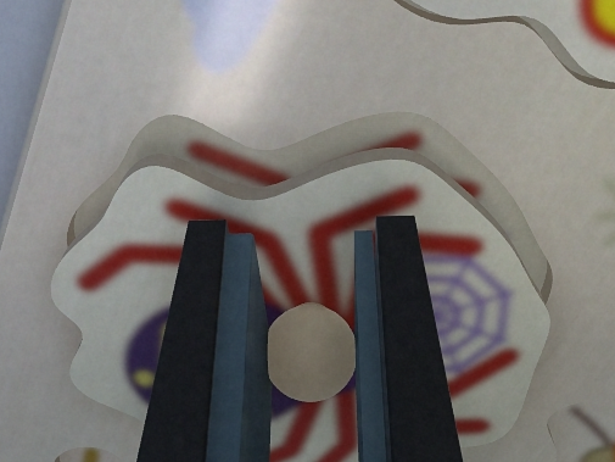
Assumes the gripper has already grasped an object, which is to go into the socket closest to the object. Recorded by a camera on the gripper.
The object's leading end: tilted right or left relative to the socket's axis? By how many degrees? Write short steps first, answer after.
Leading end at (297,329)
10 mm back along its center line: (294,377)
If it were straight, that would be at (293,377)
The difference has a component of 1.2 px right
At about 7.62 px/mm, that's 1.2 / 7.62 = 0.2 mm
Its back end leans asin(0.2 / 10) = 1° that way, so its leading end points left
Final answer: Left, 1°

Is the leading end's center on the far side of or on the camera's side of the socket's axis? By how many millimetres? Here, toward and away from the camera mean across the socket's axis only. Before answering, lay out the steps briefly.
Leading end at (297,329), socket at (304,294)
Gap along the axis ≈ 3.7 mm
Pushed straight in, it lands at (298,313)
Its miss has a component of 19.0 px away from the camera
Scale that way ≈ 5.62 px/mm
Offset = 19.0 / 5.62 = 3.4 mm
Final answer: Far side, 3.4 mm

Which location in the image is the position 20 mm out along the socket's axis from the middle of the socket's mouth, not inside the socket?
(298,391)

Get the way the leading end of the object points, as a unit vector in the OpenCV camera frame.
[0.04, -0.46, 0.89]

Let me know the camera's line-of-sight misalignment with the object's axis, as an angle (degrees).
39°
